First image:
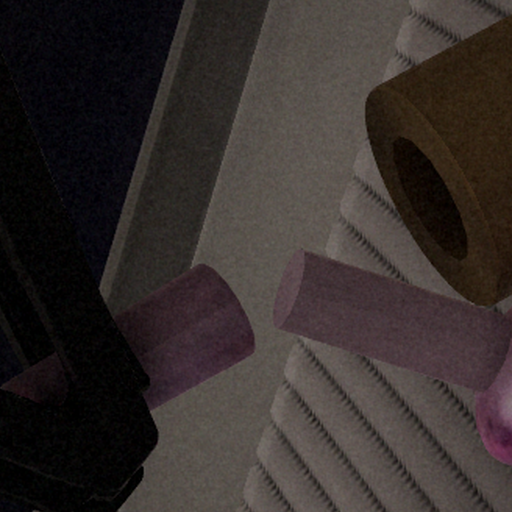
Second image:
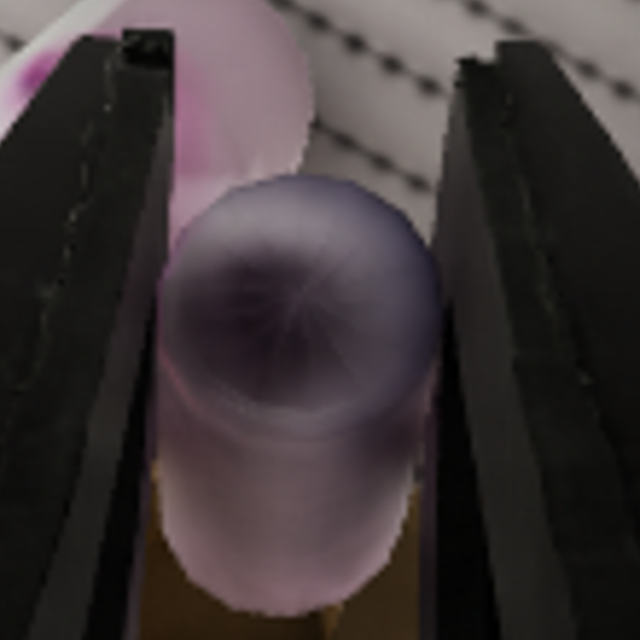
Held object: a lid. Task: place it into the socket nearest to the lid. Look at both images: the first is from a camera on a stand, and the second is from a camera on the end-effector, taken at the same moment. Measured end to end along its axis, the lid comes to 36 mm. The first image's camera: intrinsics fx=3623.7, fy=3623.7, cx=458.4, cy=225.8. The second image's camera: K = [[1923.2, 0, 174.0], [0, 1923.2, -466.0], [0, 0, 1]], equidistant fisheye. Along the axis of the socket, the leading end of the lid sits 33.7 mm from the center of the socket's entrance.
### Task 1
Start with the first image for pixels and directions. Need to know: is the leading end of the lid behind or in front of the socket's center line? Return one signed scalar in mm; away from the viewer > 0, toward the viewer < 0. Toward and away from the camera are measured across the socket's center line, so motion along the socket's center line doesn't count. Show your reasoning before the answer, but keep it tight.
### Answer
Leading end at (229, 307), socket at (430, 198)
Gap along the axis ≈ 33.7 mm
Pushed straight in, it lands at (422, 201)
Its miss has a component of 8.2 px away from the viewer
Scale that way ≈ 1.96 px/mm
Offset = 8.2 / 1.96 = 4.2 mm
Final answer: 4.2
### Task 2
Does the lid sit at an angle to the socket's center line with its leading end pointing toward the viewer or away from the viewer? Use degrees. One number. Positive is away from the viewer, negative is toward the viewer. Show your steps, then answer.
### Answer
If it were straight, the lid would be seen about 77° from end-on
It's seen about 75° from end-on
Its back end leans 77 - 75 = 2° toward the viewer, so its leading end points away from the viewer
Final answer: 2
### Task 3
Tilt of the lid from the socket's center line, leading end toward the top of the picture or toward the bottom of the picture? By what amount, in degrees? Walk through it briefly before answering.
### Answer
Leading end at (229, 307)
10 mm back along its center line: (172, 340)
If it were straight, that would be at (171, 339)
The difference has a component of 1.8 px toward the bottom of the picture
At about 6.86 px/mm, that's 1.8 / 6.86 = 0.3 mm
Its back end leans asin(0.3 / 10) = 2° that way, so its leading end points toward the top of the picture
Final answer: 2° up
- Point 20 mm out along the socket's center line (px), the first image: (315, 261)
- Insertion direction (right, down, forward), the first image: [0.84, -0.46, 0.30]
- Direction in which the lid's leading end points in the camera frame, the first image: [0.82, -0.48, 0.32]
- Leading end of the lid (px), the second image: (281, 502)
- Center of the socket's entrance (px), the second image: (212, 588)
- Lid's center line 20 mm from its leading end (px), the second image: (291, 404)
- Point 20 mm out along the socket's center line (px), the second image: (214, 534)
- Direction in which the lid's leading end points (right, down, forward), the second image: [0.02, 0.70, 0.71]
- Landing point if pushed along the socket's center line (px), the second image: (264, 600)
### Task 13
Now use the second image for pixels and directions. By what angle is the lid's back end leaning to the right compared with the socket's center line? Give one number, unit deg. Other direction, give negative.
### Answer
-1
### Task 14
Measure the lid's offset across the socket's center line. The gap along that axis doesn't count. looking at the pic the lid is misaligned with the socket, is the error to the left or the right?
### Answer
to the right
